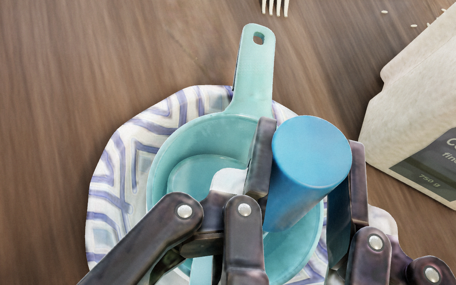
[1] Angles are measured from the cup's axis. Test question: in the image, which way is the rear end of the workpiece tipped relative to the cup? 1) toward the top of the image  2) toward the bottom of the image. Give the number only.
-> 1

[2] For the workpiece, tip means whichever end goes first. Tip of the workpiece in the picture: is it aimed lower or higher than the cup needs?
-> lower

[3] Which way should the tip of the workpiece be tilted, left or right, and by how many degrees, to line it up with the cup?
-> Left, 5 degrees

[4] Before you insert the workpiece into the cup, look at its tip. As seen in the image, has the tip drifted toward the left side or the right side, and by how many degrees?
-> The right side, 5 degrees

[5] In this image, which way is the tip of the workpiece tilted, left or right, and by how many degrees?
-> Right, 5 degrees

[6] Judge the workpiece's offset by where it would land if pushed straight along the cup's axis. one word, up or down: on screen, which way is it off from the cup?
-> down

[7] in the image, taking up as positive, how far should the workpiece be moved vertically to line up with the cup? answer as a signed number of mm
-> +3.3 mm

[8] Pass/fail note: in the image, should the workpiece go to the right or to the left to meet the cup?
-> To the left

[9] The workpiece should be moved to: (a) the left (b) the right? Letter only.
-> a
